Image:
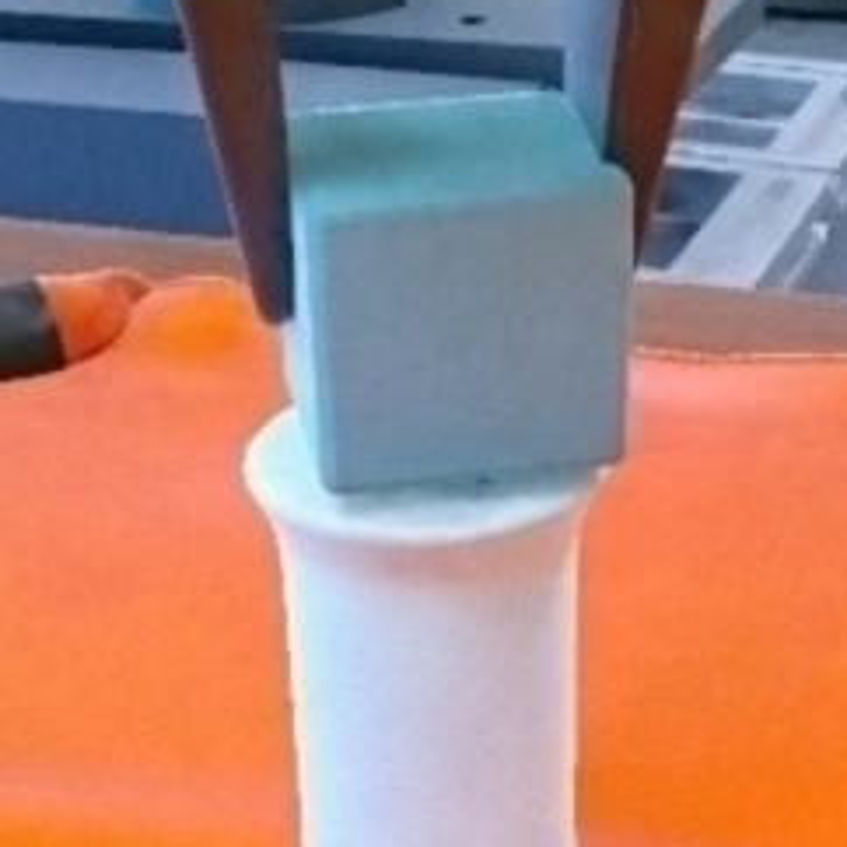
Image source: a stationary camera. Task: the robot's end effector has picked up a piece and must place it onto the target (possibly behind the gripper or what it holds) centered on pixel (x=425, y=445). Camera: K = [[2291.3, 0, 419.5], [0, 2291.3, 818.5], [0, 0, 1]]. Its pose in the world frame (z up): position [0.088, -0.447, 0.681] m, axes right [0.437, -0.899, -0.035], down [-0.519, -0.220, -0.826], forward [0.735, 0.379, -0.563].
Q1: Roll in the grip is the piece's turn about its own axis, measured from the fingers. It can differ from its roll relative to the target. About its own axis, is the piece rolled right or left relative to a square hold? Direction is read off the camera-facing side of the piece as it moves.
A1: Right

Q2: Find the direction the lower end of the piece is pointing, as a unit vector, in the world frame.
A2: [0.00, 0.00, -1.00]

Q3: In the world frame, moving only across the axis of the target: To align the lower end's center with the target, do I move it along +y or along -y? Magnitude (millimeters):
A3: 1 mm +y

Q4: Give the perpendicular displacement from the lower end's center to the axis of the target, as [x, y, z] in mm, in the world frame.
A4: [-2.1, 1.2, 0.0]

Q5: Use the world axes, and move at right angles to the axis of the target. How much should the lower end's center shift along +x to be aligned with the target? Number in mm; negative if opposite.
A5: -2

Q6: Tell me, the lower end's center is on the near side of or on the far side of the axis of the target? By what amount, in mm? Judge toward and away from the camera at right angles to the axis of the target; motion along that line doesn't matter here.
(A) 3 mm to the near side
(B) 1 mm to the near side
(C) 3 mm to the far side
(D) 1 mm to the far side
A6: D
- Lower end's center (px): (450, 424)
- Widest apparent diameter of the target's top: 364 px
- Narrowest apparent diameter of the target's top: 156 px
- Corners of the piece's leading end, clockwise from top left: (284, 382), (563, 354), (631, 470), (323, 504)
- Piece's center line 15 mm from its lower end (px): (445, 244)
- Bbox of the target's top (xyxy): [244, 371, 608, 528]
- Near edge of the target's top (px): (427, 529)
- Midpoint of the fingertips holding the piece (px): (455, 310)
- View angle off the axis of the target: 65 degrees
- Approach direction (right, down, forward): [0.04, 0.83, 0.56]
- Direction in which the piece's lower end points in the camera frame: [0.03, 0.82, 0.56]
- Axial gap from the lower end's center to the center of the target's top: 1 mm
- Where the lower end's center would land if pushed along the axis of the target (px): (451, 436)
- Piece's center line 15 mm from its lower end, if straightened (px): (445, 244)
